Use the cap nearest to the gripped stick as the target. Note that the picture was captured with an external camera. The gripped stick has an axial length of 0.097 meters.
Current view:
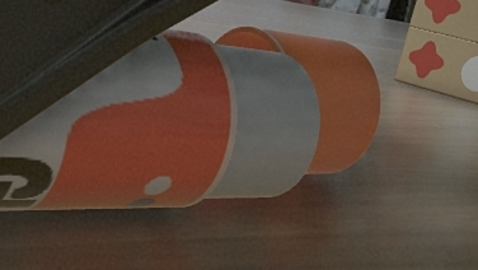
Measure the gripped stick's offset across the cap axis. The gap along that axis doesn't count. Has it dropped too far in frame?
Yes
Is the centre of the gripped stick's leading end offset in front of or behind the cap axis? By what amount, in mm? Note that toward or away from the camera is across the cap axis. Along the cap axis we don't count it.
15.5 mm in front
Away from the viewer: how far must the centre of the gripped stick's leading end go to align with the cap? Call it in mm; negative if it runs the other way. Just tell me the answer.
15.5
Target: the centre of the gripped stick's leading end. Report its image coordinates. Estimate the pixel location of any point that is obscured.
(267, 125)
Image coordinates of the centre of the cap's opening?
(237, 101)
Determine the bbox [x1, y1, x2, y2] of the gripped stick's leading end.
[221, 52, 320, 196]
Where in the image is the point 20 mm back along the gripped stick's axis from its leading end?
(171, 119)
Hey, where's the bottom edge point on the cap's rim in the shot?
(233, 169)
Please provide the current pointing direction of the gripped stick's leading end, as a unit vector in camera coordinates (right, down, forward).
[0.80, -0.02, 0.59]
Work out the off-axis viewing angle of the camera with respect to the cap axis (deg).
49
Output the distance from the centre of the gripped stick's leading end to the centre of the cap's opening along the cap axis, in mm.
6.5
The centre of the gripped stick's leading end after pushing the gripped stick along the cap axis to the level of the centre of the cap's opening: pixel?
(295, 126)
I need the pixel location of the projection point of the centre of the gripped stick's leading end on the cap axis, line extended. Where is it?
(210, 99)
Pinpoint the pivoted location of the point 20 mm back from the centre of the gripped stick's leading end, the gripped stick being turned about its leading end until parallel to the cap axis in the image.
(170, 120)
